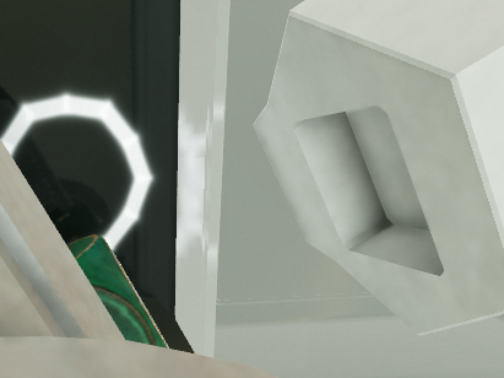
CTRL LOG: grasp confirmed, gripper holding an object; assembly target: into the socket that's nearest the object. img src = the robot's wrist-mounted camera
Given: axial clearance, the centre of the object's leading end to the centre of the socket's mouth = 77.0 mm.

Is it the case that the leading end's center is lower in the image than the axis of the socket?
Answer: No
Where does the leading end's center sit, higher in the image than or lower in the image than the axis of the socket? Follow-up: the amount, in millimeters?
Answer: 6.3 mm higher
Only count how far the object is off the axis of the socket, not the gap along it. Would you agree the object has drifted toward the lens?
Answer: Yes
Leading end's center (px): [140, 298]
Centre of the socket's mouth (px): [359, 191]
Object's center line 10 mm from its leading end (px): [113, 313]
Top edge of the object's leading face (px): [102, 233]
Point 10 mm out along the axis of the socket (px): [331, 208]
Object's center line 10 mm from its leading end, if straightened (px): [113, 313]
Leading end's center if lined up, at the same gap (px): [149, 314]
